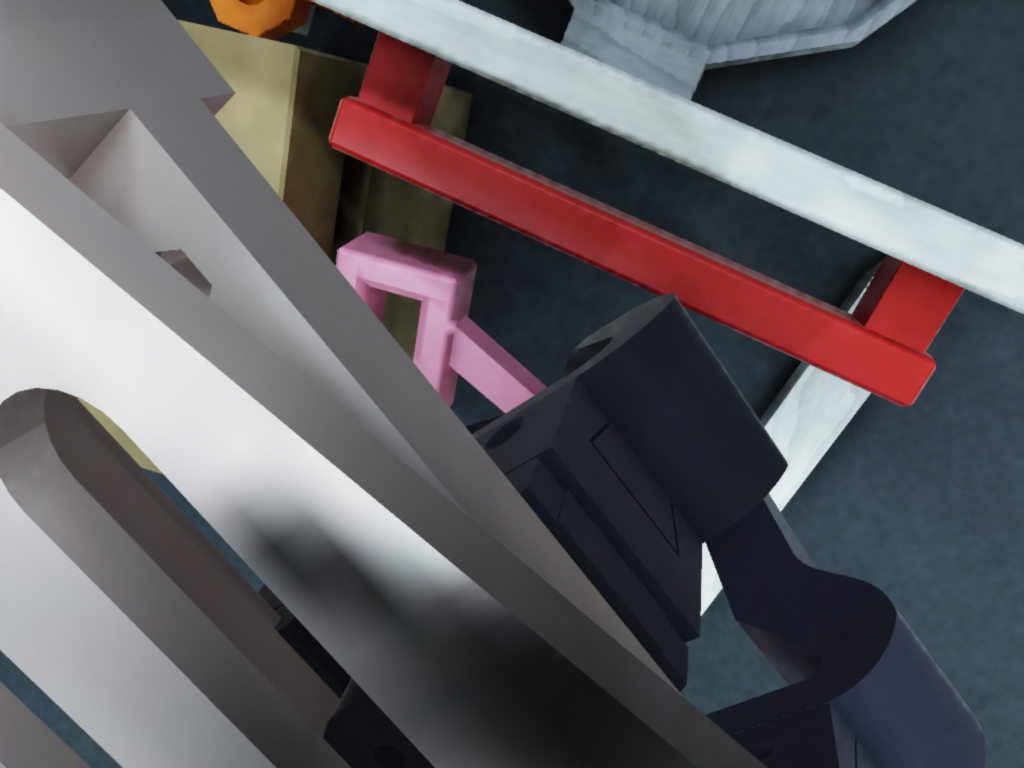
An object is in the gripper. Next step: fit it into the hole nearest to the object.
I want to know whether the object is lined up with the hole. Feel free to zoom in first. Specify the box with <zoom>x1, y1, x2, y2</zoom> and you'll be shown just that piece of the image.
<zoom>150, 0, 770, 620</zoom>
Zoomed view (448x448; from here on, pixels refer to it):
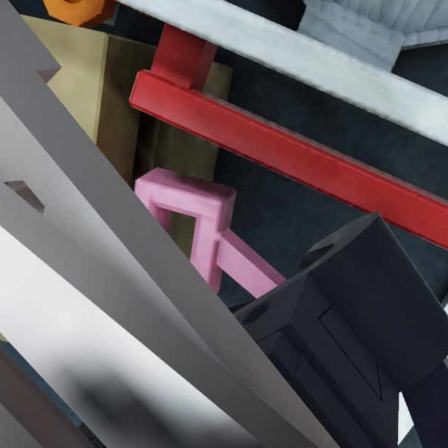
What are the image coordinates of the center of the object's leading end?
(139, 227)
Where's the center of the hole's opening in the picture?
(143, 168)
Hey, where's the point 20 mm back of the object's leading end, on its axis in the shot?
(213, 248)
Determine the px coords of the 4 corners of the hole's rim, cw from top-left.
(141, 107), (162, 107), (145, 221), (124, 229)
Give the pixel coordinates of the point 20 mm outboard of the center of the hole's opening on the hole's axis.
(216, 186)
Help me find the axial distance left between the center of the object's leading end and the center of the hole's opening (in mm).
4.4
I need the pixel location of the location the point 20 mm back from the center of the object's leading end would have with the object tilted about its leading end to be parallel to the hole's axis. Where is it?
(213, 247)
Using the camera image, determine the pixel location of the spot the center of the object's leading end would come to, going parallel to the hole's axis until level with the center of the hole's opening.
(123, 223)
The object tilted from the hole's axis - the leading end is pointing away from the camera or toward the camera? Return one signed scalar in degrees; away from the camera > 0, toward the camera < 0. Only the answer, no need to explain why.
-0.6
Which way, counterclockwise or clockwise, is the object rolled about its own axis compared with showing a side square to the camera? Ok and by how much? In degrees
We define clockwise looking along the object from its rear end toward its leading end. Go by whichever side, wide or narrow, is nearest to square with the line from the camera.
26.4° counterclockwise
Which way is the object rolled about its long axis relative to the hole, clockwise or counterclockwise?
Counterclockwise
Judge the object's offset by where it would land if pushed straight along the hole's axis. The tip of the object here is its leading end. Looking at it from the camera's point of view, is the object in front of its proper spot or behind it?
front
